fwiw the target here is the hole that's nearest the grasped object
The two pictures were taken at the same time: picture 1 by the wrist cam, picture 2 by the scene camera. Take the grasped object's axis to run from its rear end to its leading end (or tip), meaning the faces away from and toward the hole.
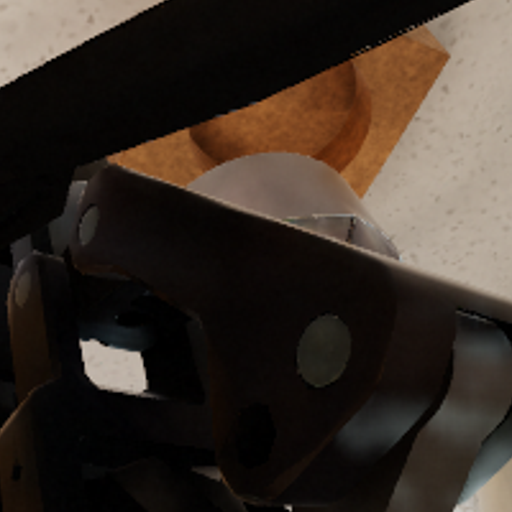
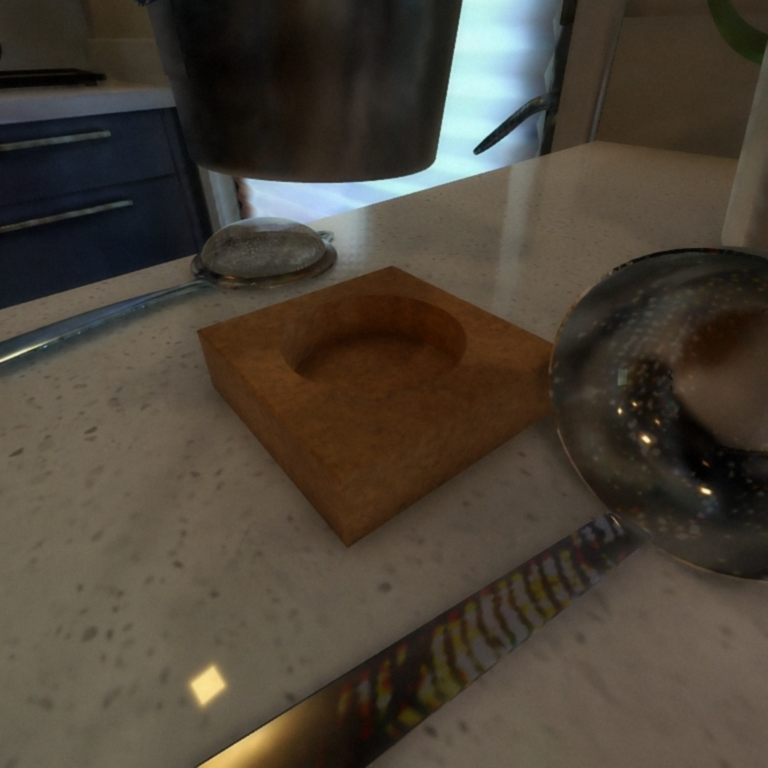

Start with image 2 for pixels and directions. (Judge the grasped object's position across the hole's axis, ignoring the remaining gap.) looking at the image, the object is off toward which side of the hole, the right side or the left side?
the left side
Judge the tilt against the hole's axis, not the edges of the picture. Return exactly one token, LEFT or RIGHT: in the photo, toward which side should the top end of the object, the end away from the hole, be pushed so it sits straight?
LEFT
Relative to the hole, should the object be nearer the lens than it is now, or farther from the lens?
Farther
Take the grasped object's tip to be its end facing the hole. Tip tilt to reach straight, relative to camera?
2° away from the camera.
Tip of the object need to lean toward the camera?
No
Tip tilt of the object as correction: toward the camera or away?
As correction, the tip should be tilted 2° away from the camera.
